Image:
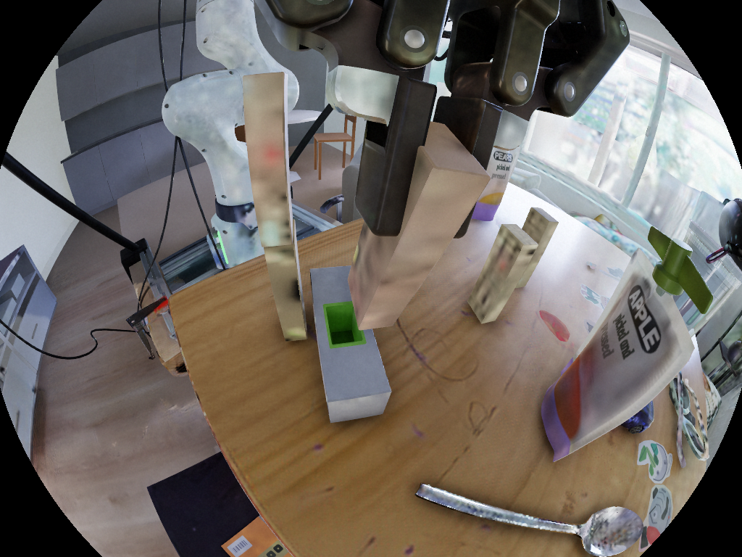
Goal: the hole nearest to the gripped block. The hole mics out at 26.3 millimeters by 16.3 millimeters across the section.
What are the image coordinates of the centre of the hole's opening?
(343, 323)

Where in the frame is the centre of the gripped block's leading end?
(369, 302)

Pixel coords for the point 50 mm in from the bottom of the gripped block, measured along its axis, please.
(406, 218)

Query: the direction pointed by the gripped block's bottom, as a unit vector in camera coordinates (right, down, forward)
[-0.22, 0.54, 0.81]

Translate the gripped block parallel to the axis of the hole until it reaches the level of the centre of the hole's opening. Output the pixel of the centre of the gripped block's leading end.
(364, 342)

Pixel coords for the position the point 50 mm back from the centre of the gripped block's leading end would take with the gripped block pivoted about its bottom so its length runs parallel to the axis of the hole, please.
(383, 192)

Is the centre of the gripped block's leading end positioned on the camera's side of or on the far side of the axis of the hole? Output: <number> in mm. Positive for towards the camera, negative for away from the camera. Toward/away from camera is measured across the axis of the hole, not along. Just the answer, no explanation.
12

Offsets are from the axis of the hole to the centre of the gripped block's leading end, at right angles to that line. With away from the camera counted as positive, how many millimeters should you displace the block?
12 mm

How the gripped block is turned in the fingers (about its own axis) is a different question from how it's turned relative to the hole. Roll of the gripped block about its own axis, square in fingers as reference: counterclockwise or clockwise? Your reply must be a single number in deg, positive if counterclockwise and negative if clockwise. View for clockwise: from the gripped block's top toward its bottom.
2

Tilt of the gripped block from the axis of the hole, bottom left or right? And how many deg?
Left, 8°

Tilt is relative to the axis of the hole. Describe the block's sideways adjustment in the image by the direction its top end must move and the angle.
Left, 8°

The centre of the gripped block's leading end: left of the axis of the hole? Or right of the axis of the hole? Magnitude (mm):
Right, 12 mm

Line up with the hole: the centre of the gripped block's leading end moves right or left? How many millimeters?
Left, 12 mm

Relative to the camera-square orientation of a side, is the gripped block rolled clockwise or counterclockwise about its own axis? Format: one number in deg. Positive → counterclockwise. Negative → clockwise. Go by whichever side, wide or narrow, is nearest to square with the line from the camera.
34

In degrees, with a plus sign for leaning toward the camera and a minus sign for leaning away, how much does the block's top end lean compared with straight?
+14°

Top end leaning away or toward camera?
toward
